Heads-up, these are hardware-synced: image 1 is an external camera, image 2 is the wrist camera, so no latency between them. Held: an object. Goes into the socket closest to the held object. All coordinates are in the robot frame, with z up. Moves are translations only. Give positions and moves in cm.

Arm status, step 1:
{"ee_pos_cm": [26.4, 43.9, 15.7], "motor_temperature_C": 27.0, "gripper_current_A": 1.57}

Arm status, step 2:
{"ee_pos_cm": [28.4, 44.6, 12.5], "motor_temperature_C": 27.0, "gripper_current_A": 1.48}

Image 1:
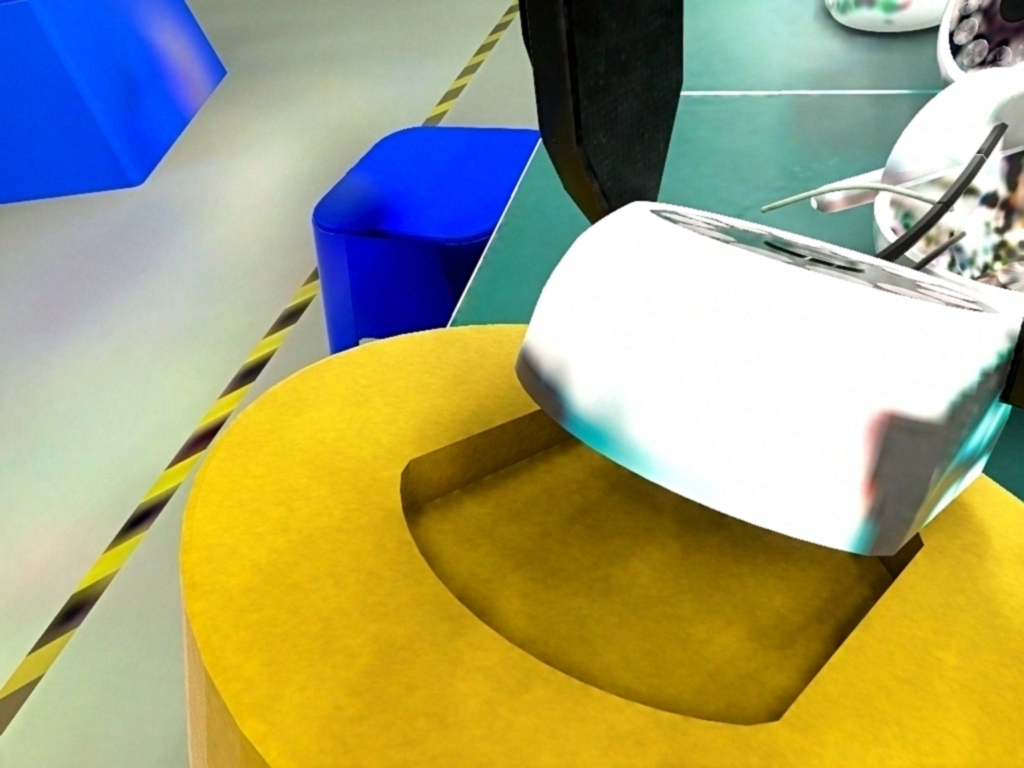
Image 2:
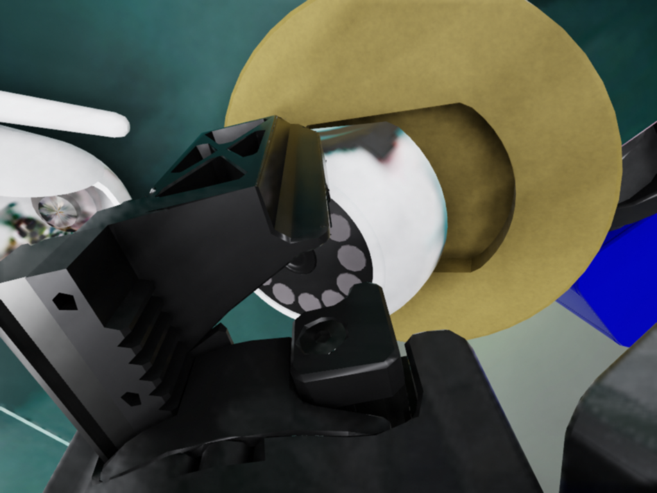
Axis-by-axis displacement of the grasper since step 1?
[2.0, 0.7, -3.2]
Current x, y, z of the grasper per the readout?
[28.4, 44.6, 12.5]
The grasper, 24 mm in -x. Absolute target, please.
[26.0, 44.6, 12.5]
